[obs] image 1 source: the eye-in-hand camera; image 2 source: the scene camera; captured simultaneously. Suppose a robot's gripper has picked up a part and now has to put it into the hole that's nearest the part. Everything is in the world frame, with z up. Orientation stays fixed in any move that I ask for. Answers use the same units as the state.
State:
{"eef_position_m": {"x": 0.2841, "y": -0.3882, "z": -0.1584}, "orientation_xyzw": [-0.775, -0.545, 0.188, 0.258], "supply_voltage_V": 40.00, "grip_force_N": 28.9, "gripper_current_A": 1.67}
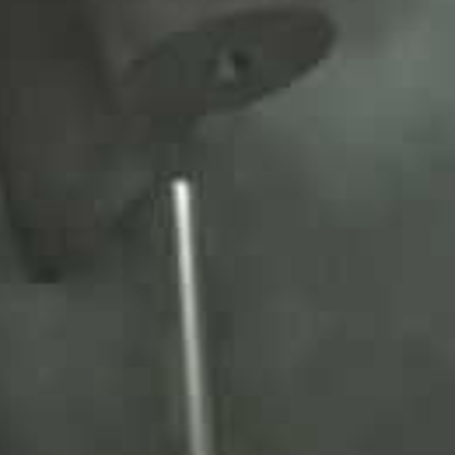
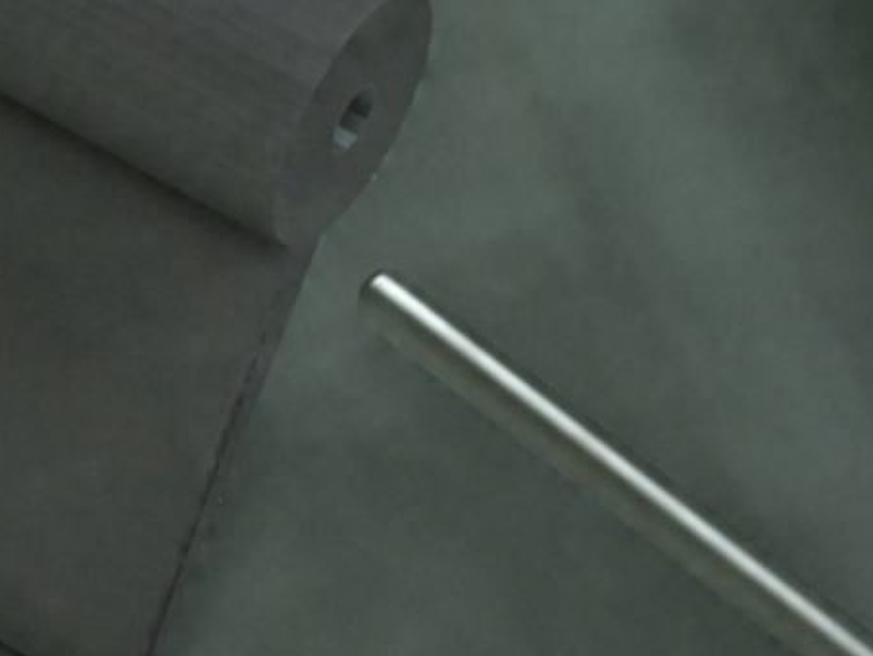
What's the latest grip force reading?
28.9 N

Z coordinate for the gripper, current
-0.1584

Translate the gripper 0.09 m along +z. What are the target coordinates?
{"x": 0.2841, "y": -0.3882, "z": -0.0684}
